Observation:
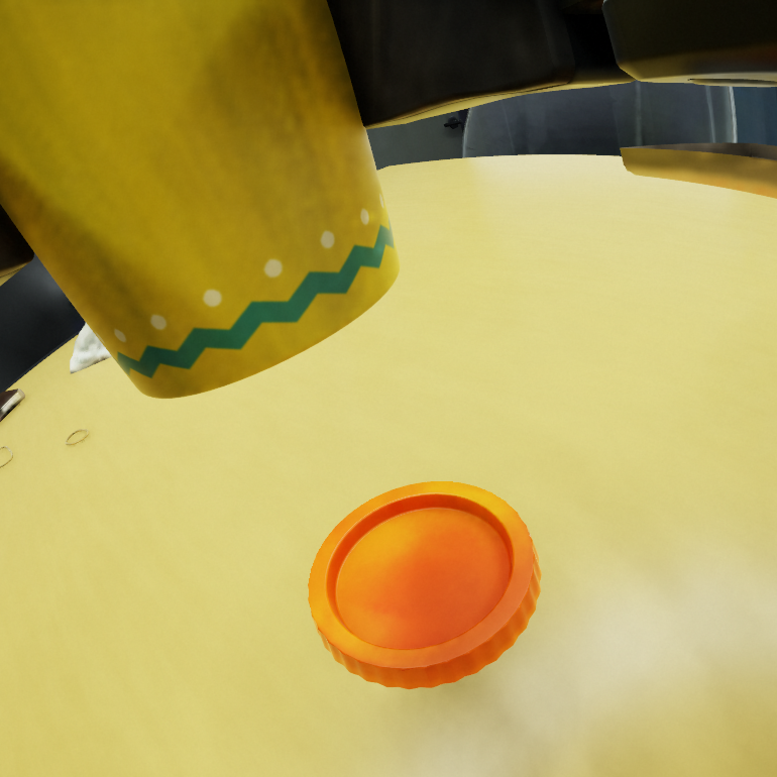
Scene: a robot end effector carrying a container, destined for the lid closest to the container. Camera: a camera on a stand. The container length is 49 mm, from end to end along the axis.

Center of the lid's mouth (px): [416, 562]
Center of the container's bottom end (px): [262, 312]
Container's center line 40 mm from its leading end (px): [119, 16]
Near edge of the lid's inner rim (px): [450, 638]
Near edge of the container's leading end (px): [276, 368]
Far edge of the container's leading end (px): [254, 279]
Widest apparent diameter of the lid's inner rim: 190 px
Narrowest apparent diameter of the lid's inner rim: 146 px
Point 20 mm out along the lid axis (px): [390, 494]
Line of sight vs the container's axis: 73°
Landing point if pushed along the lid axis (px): [397, 601]

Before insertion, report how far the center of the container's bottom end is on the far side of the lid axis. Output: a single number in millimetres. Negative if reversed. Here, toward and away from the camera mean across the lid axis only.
-7.3

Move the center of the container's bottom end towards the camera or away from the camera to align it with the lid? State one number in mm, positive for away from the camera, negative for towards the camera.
+7.3
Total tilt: 1°
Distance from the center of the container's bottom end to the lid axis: 9.8 mm
